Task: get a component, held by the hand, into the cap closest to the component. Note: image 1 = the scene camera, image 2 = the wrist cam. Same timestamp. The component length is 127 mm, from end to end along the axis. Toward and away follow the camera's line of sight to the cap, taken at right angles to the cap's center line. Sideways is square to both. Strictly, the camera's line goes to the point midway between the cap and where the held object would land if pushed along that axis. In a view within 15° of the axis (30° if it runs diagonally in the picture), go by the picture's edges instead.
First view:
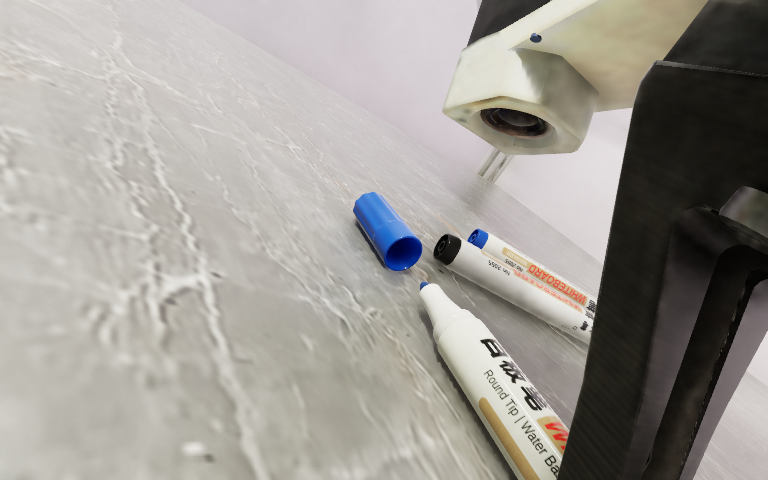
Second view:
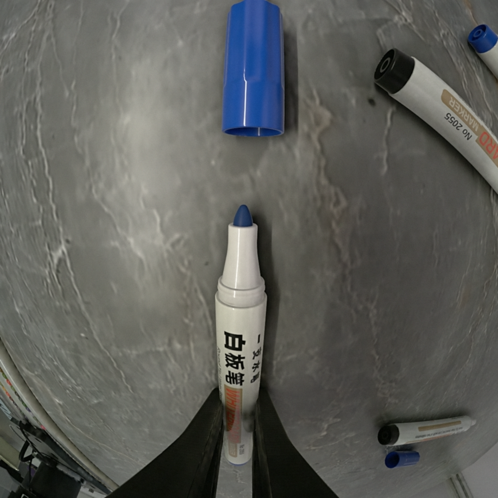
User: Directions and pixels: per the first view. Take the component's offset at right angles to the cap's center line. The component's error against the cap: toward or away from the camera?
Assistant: Toward

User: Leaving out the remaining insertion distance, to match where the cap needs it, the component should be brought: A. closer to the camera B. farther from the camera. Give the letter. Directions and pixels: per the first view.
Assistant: B

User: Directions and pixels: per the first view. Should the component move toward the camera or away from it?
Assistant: away

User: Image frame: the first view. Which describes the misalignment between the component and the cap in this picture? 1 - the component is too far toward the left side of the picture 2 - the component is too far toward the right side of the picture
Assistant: 1

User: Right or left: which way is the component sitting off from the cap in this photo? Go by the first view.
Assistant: left
